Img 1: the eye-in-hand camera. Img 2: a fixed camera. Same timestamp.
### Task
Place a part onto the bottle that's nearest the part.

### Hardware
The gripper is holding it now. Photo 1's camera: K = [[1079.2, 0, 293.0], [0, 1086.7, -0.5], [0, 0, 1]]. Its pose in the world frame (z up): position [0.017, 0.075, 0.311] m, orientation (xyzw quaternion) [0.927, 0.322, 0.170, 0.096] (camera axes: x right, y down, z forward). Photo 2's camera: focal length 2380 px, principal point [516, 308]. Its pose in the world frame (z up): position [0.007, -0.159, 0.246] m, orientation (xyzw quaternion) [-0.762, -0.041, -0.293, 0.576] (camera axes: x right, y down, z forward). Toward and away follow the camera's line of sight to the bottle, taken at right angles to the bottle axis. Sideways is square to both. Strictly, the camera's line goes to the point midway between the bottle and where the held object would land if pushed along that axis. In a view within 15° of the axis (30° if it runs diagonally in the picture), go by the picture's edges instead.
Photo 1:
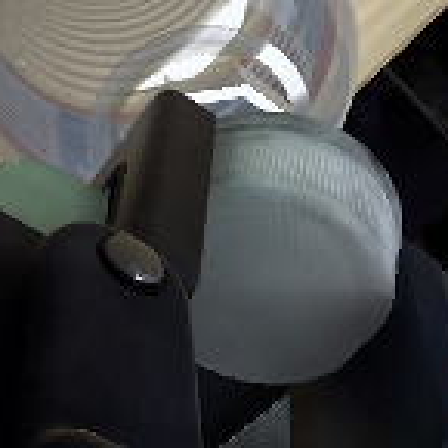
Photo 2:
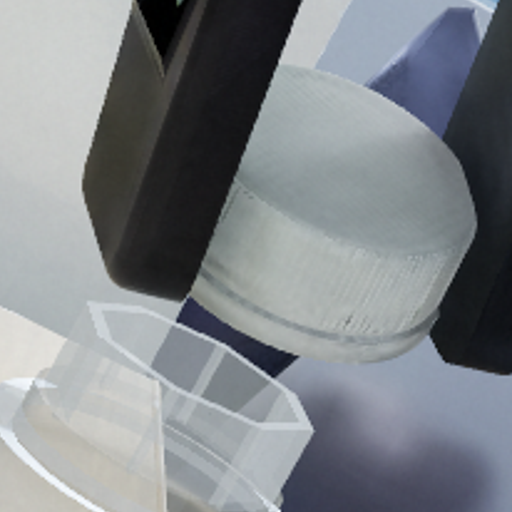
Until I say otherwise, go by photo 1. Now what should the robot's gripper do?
Tilt the part's back end 22° to the right, pivoting on its leading end. Move the part 3.8 mm to the left and 1.7 mm nearer to the camera. Then guide it straight on.
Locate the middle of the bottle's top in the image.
[218, 172]
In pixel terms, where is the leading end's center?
[274, 216]
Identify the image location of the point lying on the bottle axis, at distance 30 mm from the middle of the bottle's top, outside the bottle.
[276, 305]
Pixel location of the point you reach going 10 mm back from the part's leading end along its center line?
[264, 276]
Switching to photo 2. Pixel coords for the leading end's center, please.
[290, 256]
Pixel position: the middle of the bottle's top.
[200, 366]
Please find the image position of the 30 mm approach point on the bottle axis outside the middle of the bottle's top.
[359, 79]
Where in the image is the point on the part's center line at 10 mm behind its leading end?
[333, 173]
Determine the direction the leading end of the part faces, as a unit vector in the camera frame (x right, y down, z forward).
[-0.43, 0.73, 0.52]
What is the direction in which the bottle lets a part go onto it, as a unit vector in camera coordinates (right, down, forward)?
[-0.49, 0.85, 0.16]
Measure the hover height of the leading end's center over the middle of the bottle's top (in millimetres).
12.2
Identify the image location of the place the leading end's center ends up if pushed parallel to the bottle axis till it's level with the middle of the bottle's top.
[227, 370]
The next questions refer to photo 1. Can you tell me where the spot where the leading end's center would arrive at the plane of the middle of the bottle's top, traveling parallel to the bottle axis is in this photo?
[251, 170]
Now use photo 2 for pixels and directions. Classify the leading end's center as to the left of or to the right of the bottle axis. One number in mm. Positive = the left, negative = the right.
-2.3
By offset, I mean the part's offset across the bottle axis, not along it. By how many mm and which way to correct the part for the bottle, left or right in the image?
2.3 mm left
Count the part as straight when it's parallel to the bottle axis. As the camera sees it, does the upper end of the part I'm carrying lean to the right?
No
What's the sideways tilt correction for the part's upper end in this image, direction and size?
Right, 2°
